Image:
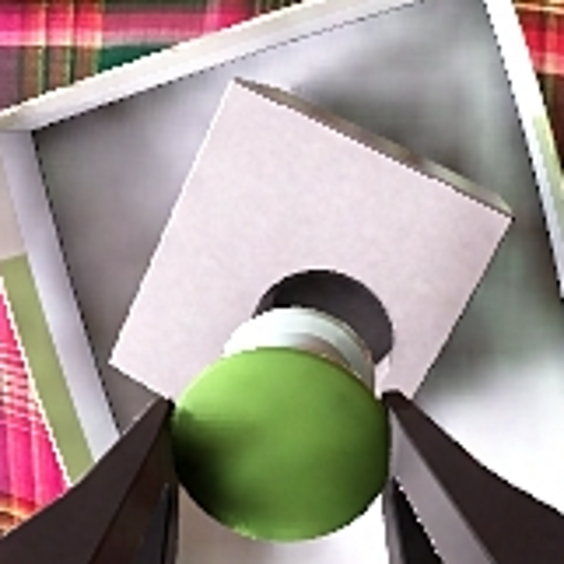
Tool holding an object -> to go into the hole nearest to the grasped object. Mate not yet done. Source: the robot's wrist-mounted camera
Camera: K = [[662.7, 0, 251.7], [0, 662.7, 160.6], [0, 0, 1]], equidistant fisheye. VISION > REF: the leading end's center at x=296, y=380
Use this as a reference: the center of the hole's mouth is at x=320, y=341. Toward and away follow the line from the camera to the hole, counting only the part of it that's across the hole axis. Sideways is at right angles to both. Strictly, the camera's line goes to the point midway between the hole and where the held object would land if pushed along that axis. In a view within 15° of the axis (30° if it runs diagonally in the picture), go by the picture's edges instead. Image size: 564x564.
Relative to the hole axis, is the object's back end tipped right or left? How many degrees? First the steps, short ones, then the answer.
Leading end at x=296, y=380
30 mm back along its center line: x=278, y=453
If it were straight, that would be at x=253, y=447
The difference has a component of 23.7 px right
At about 6.37 px/mm, that's 23.7 / 6.37 = 3.7 mm
Its back end leans asin(3.7 / 30) = 7° that way, so its leading end points left
Final answer: 7° right
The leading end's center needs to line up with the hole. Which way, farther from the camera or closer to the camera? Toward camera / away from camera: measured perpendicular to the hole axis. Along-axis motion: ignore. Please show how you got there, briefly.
Leading end at x=296, y=380, hole at x=320, y=341
Gap along the axis ≈ 19.4 mm
Pushed straight in, it lands at x=315, y=349
Its miss has a component of 9.5 px farther from the camera
Scale that way ≈ 4.14 px/mm
Offset = 9.5 / 4.14 = 2.3 mm
Final answer: Closer
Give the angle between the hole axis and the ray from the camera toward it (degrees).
21
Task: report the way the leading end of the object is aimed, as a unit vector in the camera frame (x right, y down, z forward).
[0.15, -0.07, 0.99]
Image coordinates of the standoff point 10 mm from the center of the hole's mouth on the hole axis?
x=311, y=355
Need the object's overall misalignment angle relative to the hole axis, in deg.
8
